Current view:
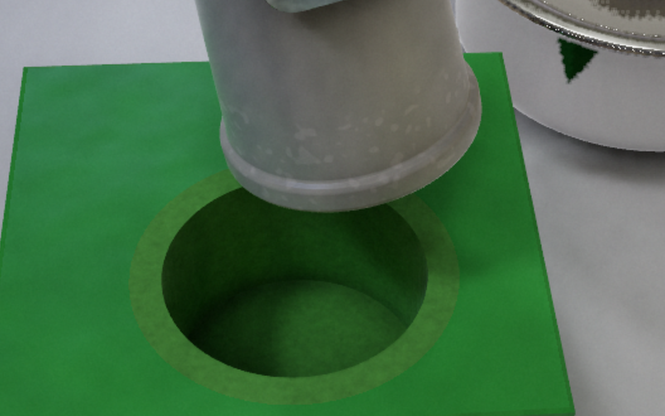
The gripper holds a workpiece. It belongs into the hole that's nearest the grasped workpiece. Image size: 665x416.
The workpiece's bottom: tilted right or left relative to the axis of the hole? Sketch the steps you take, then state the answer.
Bottom at x=353, y=129
20 mm back along its center line: x=331, y=35
If it were straight, that would be at x=354, y=41
The difference has a component of 22.8 px left
At about 6.02 px/mm, that's 22.8 / 6.02 = 3.8 mm
Its upper end leans asin(3.8 / 20) = 11° that way, so its bottom points right
Answer: right

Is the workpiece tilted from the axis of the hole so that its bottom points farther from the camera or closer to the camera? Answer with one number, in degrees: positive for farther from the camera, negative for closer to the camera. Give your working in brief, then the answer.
If it were straight, the workpiece would be seen about 47° from end-on
It's seen about 53° from end-on
Its upper end leans 53 - 47 = 6° farther from the camera, so its bottom points closer to the camera
Answer: -6

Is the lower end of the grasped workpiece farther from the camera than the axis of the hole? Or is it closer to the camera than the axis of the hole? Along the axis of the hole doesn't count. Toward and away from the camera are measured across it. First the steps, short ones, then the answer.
Bottom at x=353, y=129, hole at x=295, y=271
Gap along the axis ≈ 19.0 mm
Pushed straight in, it lands at x=352, y=204
Its miss has a component of 66.1 px farther from the camera
Scale that way ≈ 4.07 px/mm
Offset = 66.1 / 4.07 = 16.2 mm
Answer: farther

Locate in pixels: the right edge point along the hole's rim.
x=427, y=269

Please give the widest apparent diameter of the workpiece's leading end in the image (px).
261 px

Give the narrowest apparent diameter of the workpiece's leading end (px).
155 px

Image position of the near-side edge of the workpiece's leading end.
x=353, y=214

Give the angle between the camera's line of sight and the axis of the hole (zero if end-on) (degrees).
41°

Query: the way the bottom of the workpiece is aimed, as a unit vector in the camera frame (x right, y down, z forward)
[0.15, 0.75, 0.64]

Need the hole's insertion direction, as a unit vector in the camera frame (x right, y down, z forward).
[-0.04, 0.69, 0.72]
